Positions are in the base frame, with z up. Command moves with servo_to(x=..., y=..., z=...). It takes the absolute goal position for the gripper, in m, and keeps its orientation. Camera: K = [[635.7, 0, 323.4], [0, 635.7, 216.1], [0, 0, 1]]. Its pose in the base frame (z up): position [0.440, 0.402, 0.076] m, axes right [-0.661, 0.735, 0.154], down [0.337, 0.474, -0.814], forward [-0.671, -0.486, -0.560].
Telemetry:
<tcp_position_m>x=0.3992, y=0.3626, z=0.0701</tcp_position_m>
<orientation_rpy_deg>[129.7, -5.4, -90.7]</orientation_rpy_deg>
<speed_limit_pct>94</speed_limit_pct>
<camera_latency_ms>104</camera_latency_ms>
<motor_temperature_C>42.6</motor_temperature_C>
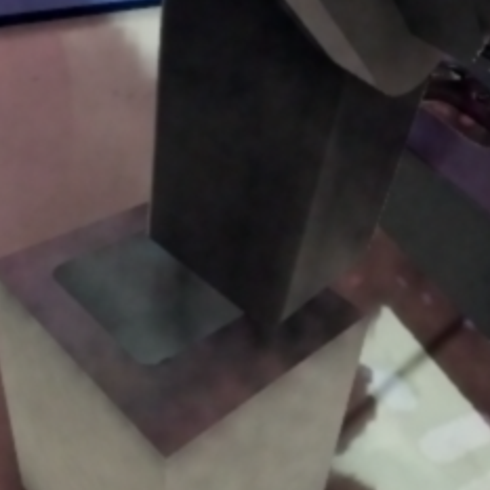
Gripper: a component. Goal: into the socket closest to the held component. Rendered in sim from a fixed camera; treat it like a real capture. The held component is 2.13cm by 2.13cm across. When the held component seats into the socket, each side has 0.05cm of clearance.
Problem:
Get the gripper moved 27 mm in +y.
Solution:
servo_to(x=0.3992, y=0.3896, z=0.0701)

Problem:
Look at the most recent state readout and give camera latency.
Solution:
104 ms

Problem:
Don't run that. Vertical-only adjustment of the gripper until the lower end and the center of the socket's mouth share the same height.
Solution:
servo_to(x=0.3992, y=0.3626, z=0.0612)
